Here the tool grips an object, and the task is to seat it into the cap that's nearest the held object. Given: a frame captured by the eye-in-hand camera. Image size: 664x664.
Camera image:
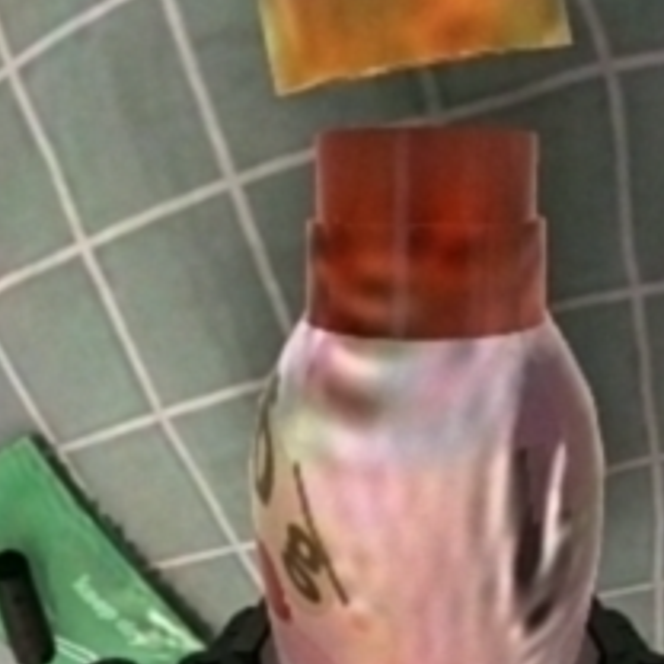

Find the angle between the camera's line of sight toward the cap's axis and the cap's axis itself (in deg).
88°

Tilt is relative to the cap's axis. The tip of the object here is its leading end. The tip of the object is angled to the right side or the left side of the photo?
It is angled to the right side.

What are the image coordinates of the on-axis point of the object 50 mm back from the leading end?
[429, 417]

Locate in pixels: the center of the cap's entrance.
[423, 61]

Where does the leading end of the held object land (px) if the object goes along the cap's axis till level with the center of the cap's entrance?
[412, 64]

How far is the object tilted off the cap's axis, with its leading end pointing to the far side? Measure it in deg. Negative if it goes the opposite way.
+8

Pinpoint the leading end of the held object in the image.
[426, 129]

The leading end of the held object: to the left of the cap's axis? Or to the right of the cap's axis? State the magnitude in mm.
Left, 1.6 mm

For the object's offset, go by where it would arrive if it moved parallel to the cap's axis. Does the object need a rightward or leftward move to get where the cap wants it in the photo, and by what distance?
Rightward, 1.6 mm

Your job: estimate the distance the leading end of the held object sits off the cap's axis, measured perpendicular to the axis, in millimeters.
7.1 mm
